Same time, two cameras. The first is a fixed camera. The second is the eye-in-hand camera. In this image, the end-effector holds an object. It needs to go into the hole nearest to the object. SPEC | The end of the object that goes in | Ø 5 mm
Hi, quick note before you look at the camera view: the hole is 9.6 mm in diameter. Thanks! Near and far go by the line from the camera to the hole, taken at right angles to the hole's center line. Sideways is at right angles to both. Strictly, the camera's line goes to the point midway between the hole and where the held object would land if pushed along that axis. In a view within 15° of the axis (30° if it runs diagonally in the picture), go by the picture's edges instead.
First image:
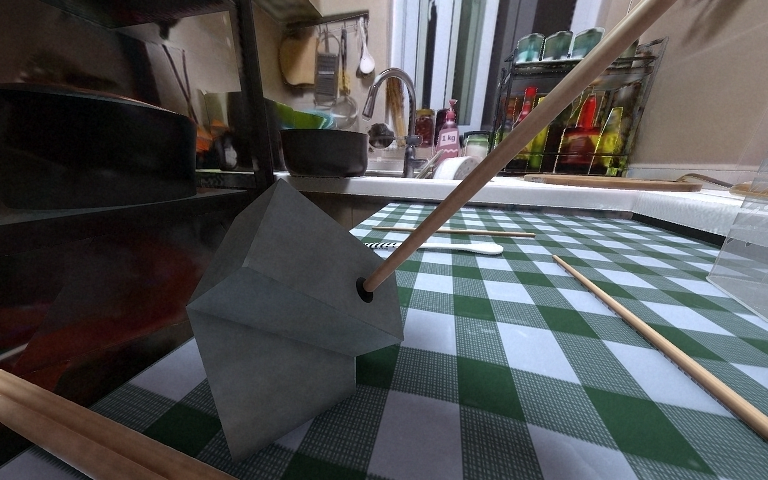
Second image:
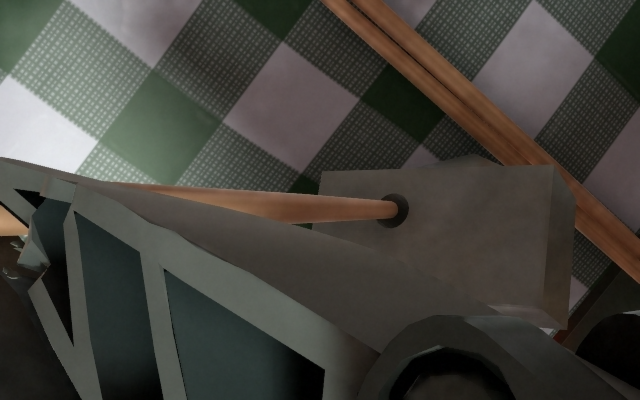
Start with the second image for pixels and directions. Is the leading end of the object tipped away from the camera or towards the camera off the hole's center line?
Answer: away
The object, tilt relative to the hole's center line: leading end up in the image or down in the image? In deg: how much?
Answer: 12 deg up
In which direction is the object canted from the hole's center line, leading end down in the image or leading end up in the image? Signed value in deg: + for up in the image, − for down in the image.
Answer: 12
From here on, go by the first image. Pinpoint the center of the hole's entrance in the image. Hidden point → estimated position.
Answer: (364, 289)
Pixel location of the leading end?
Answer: (366, 288)
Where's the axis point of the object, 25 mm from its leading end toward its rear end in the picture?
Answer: (416, 239)
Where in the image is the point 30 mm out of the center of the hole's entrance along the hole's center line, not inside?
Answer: (441, 254)
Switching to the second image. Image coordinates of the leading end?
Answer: (391, 209)
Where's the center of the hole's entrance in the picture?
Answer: (391, 210)
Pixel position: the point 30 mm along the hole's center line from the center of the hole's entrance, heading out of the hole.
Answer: (336, 168)
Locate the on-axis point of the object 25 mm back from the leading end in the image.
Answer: (352, 209)
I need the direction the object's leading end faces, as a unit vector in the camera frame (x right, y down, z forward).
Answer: [0.44, 0.02, 0.90]
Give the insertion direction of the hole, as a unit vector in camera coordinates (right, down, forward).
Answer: [0.50, 0.33, 0.80]
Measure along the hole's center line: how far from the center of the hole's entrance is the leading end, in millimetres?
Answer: 0.8 mm
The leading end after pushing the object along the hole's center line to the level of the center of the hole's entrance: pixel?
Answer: (392, 210)
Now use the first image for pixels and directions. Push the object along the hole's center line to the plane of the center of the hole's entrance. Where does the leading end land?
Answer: (364, 289)
